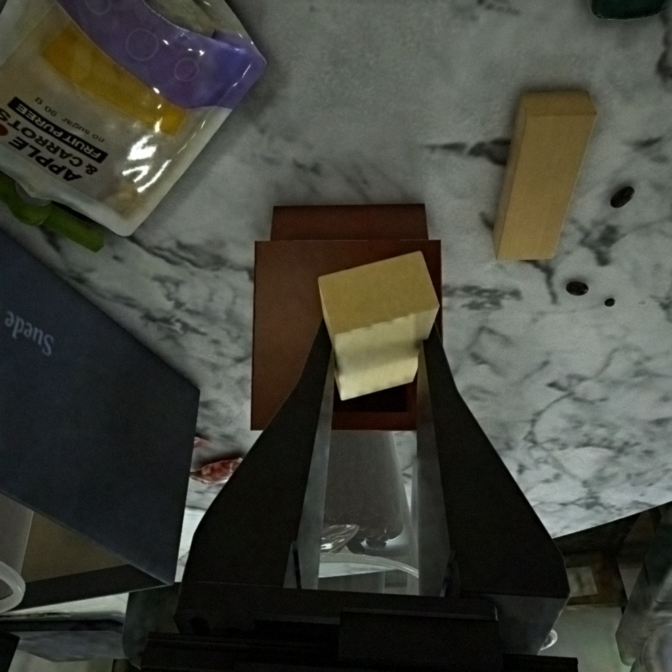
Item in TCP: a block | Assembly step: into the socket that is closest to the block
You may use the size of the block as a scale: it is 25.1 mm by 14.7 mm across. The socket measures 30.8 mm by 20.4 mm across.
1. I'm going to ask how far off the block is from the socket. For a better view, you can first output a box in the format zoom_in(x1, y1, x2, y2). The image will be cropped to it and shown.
zoom_in(280, 300, 480, 500)
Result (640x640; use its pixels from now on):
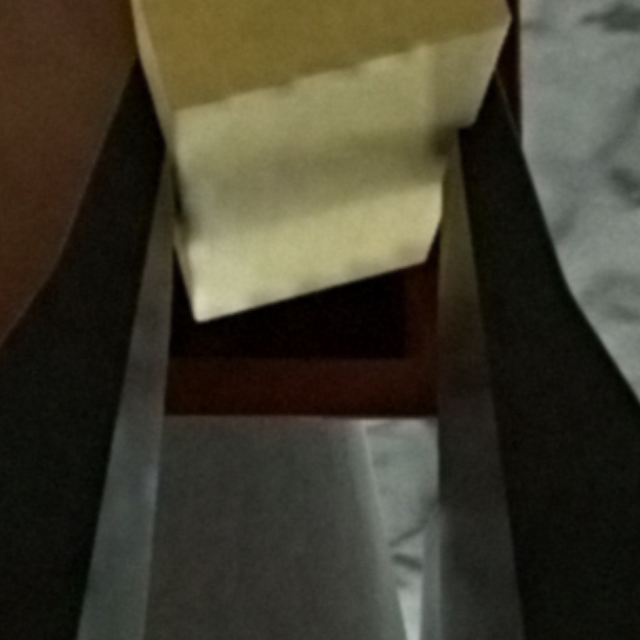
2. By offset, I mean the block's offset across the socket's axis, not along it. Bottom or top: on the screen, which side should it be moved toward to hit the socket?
bottom
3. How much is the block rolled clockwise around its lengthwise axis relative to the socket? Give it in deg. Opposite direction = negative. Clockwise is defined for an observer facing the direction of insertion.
-15
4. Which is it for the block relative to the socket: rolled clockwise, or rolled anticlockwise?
Anticlockwise
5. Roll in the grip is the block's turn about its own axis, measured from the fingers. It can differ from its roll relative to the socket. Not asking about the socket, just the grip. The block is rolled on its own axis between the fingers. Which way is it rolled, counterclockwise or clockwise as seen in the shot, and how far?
Counterclockwise, 18°
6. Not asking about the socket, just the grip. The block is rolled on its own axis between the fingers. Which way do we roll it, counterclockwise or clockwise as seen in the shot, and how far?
Clockwise, 18°
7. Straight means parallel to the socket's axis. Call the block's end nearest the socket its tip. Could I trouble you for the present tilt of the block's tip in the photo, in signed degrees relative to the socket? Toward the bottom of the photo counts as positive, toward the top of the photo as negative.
+9°
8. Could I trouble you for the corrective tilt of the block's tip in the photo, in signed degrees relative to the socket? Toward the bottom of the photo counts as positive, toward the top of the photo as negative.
-9°
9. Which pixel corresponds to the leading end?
[292, 227]
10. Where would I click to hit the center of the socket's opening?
[278, 262]
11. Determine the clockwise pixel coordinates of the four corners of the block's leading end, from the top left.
[160, 193], [387, 133], [427, 262], [195, 324]
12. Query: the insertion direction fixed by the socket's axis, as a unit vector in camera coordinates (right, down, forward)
[0.04, 0.15, 0.99]
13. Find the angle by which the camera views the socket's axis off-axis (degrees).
4°
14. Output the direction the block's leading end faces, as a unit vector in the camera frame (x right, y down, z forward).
[0.03, 0.30, 0.95]
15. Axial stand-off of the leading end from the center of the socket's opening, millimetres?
Hard to tell when looking along the axis: probably 0 to 17 mm. A look from the side would help.
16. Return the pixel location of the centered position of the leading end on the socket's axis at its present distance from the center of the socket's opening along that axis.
[279, 259]
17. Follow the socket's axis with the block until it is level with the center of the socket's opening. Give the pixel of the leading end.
[292, 232]
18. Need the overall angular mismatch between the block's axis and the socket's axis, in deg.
9°
